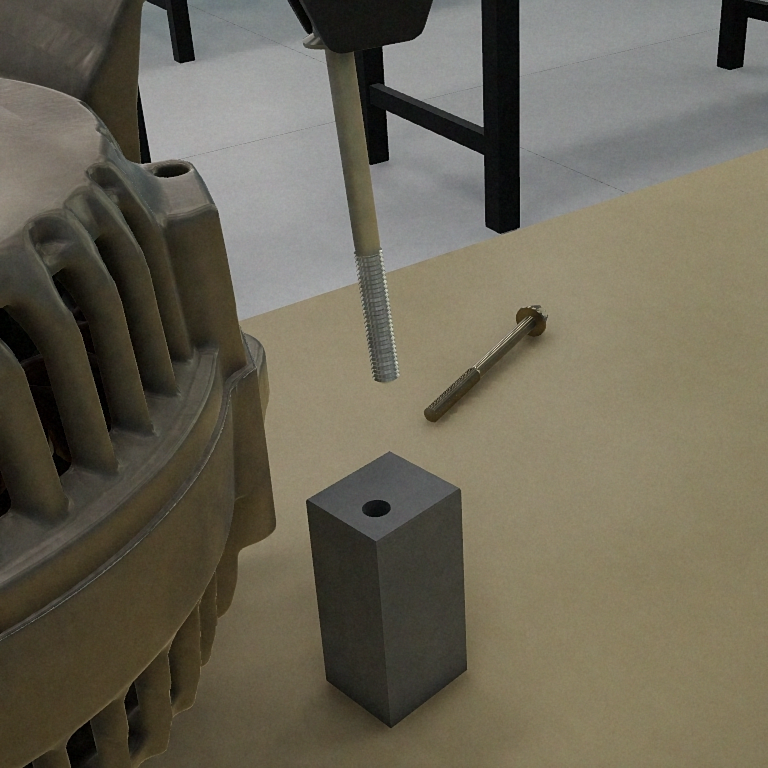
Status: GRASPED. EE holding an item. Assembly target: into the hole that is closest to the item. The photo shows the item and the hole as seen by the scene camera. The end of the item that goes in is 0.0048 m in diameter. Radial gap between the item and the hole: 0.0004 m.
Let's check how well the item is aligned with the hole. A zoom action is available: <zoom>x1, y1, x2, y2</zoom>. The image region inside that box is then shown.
<zoom>180, 150, 650, 620</zoom>
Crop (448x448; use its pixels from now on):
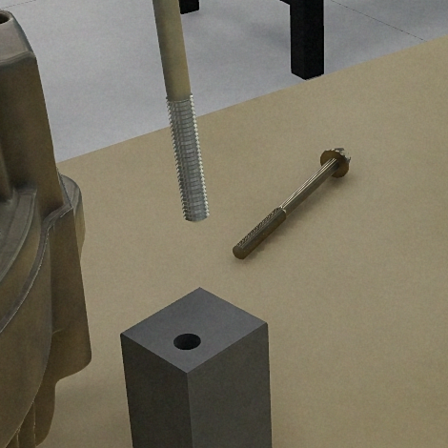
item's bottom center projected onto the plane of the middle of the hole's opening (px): [205, 347]
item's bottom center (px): [196, 218]
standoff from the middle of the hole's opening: 29 mm
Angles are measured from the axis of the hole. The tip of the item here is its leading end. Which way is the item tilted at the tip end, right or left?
Right
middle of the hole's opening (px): [187, 341]
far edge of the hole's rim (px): [186, 333]
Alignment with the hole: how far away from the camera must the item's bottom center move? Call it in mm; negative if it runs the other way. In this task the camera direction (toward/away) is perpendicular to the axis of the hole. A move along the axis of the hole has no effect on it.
+2
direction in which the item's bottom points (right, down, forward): [0.13, 0.87, 0.48]
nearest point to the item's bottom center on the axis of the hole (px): [177, 213]
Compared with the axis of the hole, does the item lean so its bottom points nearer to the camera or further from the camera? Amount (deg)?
nearer, 2°
